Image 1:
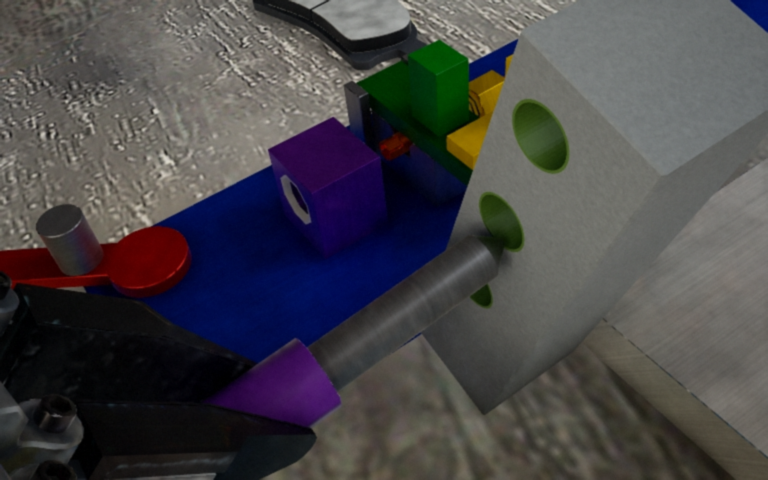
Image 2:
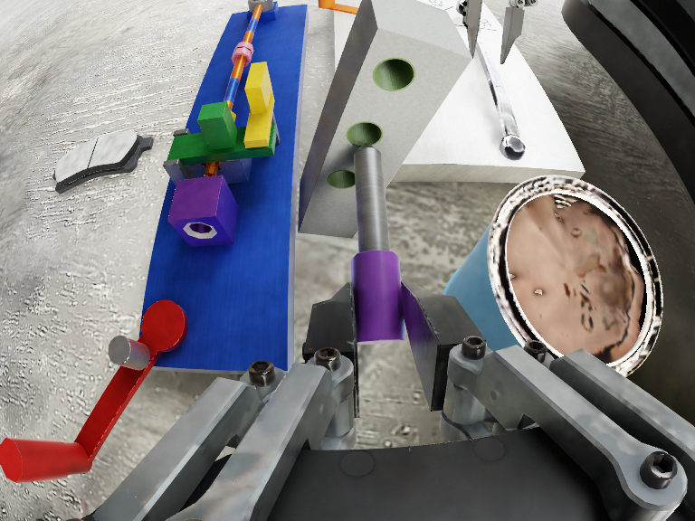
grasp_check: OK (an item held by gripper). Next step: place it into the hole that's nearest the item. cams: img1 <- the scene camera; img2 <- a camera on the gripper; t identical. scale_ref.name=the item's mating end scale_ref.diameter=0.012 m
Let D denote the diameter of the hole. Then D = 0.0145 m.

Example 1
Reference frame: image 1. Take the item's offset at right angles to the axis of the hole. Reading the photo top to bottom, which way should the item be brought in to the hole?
Toward the top
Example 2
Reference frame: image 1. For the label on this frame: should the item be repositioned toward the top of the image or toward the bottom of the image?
Top
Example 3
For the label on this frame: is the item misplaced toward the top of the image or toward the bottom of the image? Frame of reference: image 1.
Bottom
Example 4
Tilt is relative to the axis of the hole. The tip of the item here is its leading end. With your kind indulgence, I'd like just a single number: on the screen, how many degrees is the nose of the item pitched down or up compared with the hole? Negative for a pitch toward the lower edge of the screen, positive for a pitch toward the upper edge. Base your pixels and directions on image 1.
+3.4°
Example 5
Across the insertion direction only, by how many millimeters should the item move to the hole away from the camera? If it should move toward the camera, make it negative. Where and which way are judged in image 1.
-4 mm
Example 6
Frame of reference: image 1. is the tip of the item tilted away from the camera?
no
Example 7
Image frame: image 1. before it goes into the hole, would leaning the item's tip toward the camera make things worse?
yes
